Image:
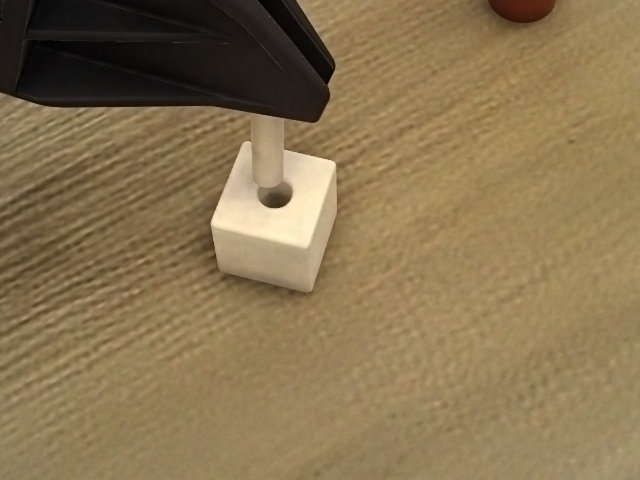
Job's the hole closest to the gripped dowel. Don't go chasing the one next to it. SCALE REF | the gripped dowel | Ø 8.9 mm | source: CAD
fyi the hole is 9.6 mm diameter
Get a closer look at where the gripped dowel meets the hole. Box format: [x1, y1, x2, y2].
[210, 90, 350, 230]
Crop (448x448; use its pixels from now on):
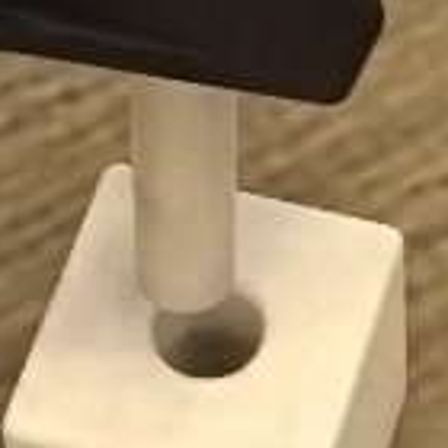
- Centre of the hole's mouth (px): (207, 326)
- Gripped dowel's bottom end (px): (185, 275)
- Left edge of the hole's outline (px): (149, 331)
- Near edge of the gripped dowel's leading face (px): (189, 315)
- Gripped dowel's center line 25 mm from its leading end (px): (183, 91)
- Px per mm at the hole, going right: 11.3
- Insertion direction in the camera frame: [0.02, 0.50, 0.87]
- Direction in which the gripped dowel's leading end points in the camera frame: [-0.03, 0.58, 0.82]
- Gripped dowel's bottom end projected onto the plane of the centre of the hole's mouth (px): (186, 291)
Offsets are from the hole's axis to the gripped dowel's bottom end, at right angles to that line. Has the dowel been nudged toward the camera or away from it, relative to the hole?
Away from it
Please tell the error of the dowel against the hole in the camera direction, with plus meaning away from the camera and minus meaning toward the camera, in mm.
+3.8 mm
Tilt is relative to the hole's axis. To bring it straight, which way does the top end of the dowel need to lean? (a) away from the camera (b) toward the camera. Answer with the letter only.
b
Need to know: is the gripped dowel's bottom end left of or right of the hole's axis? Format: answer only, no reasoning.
Left
